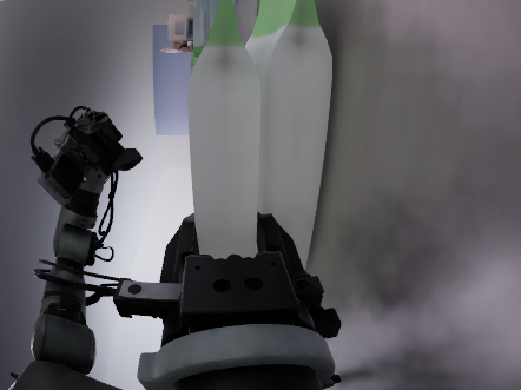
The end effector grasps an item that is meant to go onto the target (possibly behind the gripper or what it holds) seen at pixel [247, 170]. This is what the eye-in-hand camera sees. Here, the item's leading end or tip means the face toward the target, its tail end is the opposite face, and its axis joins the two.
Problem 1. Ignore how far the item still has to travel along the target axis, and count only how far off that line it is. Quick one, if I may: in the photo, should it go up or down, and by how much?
Up, 20 mm
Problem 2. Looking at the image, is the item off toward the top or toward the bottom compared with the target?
It's off toward the bottom of the image.
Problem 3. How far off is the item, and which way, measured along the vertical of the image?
20 mm toward the bottom
